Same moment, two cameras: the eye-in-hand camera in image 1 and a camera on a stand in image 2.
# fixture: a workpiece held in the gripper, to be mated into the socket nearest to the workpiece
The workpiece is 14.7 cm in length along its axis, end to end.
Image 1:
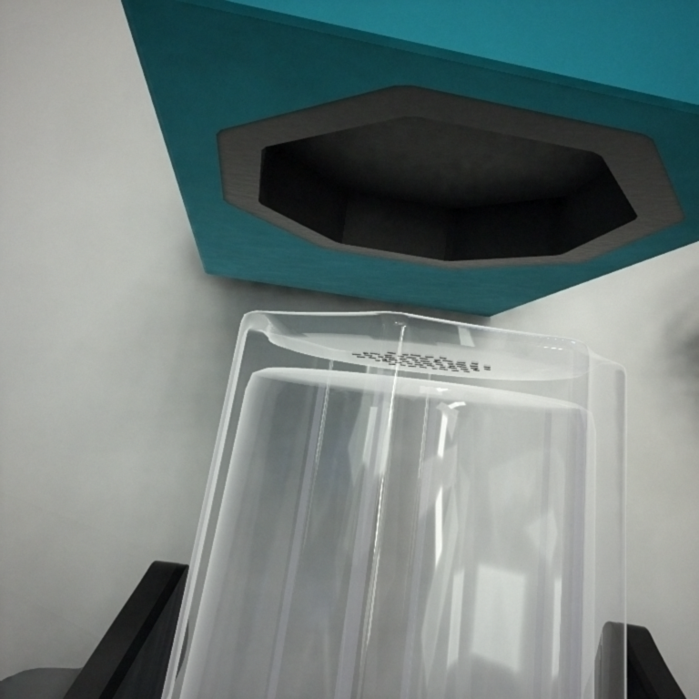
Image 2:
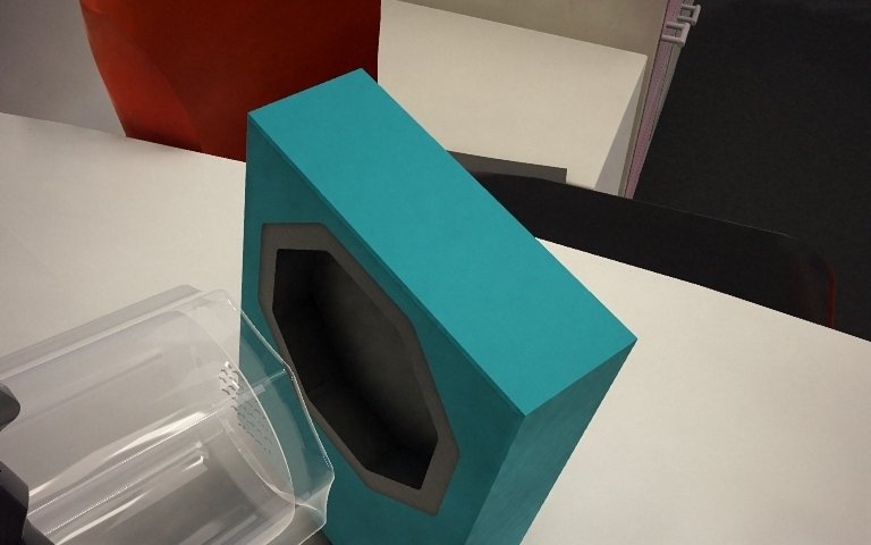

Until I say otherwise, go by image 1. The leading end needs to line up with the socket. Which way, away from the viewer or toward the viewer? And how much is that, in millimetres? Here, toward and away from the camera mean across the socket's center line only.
7.2 mm away

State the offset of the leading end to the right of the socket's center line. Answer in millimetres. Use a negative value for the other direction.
0.4

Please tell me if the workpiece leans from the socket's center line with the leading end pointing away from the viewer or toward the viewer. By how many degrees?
1 degree toward

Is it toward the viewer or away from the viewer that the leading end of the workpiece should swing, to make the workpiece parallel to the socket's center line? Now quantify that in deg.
1 degree away

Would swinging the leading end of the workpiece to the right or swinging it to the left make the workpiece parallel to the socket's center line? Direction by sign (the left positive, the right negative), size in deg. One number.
0
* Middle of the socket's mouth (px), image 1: [434, 209]
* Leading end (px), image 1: [422, 345]
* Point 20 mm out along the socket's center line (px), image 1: [424, 307]
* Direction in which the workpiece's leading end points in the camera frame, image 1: [0.12, -0.99, 0.10]
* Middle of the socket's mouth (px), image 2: [347, 368]
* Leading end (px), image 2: [255, 401]
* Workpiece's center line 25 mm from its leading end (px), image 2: [166, 452]
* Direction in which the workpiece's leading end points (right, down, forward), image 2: [0.76, -0.42, 0.50]
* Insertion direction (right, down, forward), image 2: [0.76, -0.42, 0.50]
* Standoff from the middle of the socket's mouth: 28.5 mm
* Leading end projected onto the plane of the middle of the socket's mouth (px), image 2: [347, 350]
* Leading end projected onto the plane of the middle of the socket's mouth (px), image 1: [438, 197]
